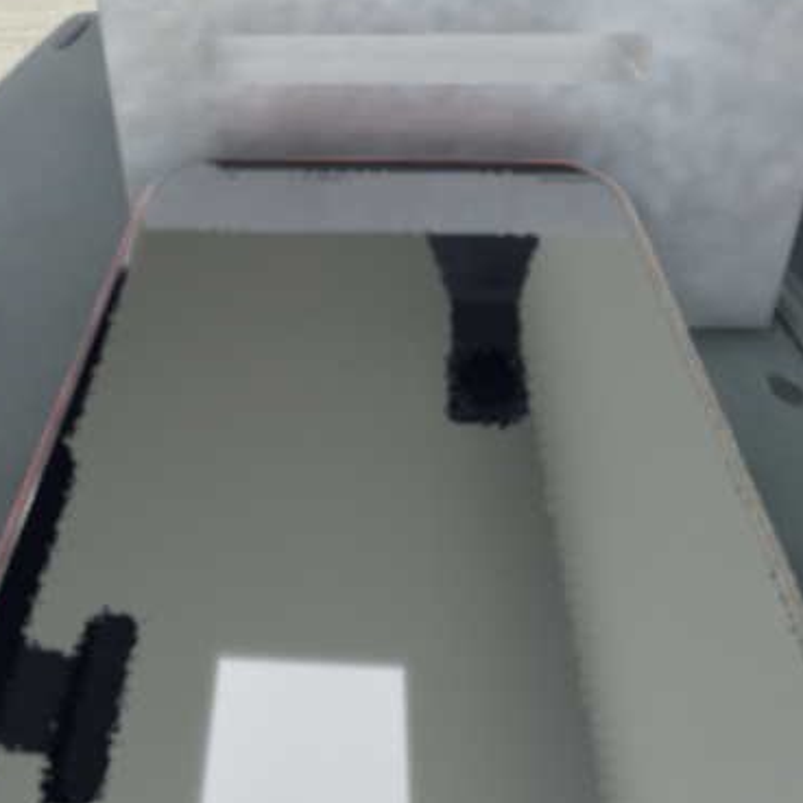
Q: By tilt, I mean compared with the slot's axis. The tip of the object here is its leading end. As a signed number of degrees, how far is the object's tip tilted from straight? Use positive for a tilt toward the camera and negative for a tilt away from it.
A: +8°
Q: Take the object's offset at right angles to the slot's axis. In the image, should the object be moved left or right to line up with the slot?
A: Right
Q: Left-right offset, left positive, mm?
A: 9.0 mm
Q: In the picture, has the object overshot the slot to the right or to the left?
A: It has overshot to the left.
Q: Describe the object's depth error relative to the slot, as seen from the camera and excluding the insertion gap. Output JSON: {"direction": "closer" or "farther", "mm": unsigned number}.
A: {"direction": "farther", "mm": 16.0}
